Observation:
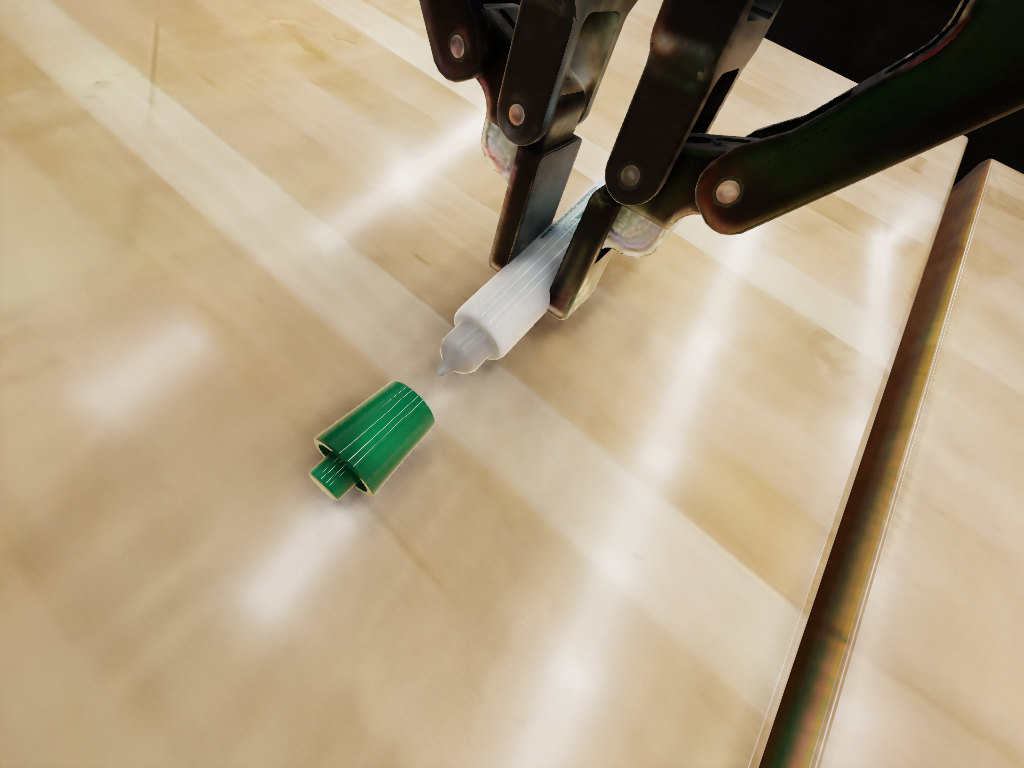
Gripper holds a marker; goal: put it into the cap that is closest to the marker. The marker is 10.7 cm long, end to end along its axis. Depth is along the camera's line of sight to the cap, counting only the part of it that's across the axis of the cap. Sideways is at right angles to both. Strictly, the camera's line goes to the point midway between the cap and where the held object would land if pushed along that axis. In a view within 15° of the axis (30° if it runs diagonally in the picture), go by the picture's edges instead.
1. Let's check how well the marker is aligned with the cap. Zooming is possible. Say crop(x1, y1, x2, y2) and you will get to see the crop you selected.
crop(380, 270, 610, 500)
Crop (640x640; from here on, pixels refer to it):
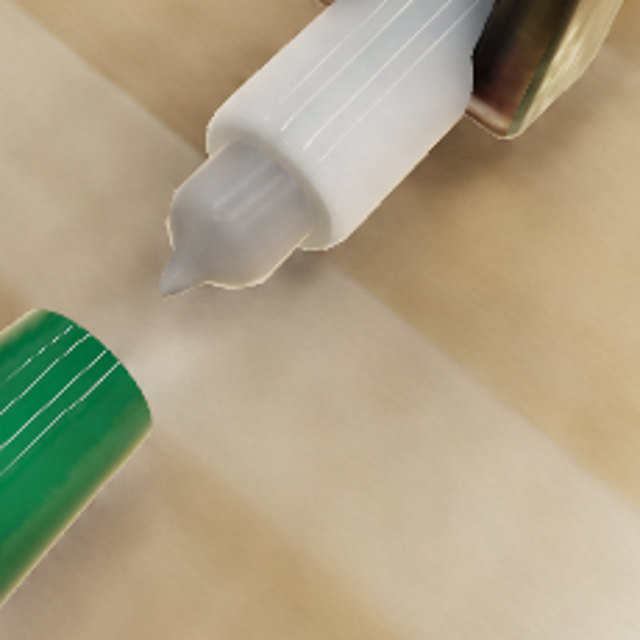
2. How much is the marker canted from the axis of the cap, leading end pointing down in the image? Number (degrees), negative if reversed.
2.0
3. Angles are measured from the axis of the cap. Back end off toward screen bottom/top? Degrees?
Toward screen top, 2.0°
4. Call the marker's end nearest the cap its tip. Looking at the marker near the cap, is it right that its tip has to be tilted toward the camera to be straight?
Yes
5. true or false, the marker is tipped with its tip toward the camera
false
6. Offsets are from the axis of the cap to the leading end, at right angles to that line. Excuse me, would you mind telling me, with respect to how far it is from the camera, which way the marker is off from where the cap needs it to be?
Too near the camera
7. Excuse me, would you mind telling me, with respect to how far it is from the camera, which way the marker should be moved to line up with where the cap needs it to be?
Farther from the camera
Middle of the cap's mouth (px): (90, 373)
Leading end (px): (161, 294)
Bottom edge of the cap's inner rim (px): (144, 428)
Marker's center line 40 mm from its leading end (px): (419, 39)
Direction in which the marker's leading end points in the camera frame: [-0.61, 0.68, -0.41]
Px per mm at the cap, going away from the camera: 3.8
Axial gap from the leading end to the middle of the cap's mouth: 9.6 mm
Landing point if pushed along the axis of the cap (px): (87, 361)
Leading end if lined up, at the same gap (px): (163, 305)
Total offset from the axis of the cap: 1.7 mm
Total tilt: 6.7°
